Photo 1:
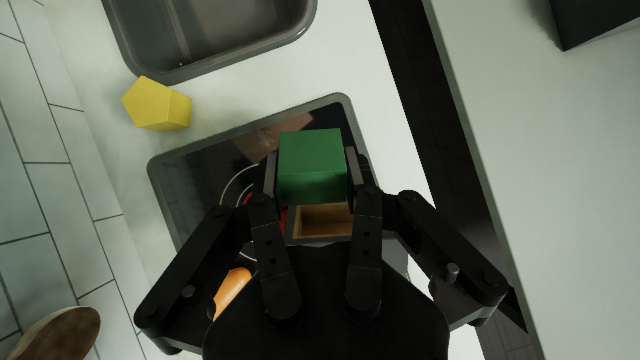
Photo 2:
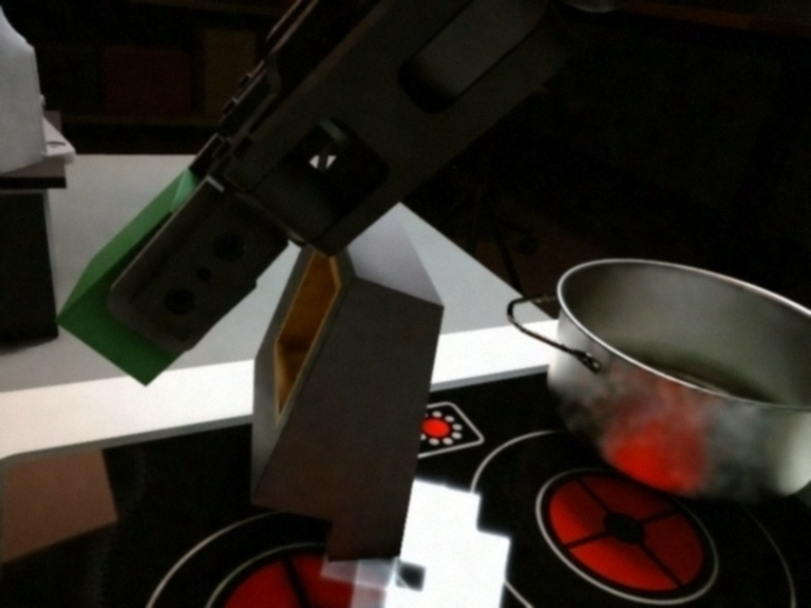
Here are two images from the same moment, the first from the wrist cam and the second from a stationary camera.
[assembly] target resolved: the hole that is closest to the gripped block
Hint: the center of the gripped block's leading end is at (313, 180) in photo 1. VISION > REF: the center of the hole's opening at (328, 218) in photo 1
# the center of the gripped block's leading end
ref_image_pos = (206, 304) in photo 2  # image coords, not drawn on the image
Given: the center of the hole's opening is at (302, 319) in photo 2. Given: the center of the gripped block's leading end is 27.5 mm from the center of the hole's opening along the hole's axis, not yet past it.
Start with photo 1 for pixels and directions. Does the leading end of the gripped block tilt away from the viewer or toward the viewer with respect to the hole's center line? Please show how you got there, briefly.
If it were straight, the gripped block would be seen about 69° from end-on
It's seen about 44° from end-on
Its tail end leans 69 - 44 = 25° toward the viewer, so its leading end points away from the viewer
=> away
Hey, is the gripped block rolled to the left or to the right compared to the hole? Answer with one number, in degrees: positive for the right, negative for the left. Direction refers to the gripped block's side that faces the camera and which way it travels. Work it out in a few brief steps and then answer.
Across its leading end, its midline runs from (284, 182) to (342, 178)
Matched to the hole, that would run from (284, 182) to (342, 179)
So it's rolled about 1° to the right
=> 1
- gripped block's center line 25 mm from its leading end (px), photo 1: (311, 150)
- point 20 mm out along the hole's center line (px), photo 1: (327, 190)
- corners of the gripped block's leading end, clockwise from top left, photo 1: (284, 162), (339, 159), (346, 201), (283, 205)
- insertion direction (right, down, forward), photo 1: [0.06, 0.93, 0.35]
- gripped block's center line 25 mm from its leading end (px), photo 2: (128, 241)
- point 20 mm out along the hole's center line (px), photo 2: (235, 298)
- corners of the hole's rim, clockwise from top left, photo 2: (323, 233), (336, 290), (279, 416), (276, 342)
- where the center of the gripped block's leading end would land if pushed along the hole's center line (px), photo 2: (304, 334)
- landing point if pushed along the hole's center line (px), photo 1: (316, 219)
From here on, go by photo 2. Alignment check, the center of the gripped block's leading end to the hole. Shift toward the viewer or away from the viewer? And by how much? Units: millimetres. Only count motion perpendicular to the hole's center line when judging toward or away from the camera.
away, 7.7 mm
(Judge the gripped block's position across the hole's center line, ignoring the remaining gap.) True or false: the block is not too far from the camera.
True
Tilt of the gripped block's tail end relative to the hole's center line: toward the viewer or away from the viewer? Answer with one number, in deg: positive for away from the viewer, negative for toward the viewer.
-11
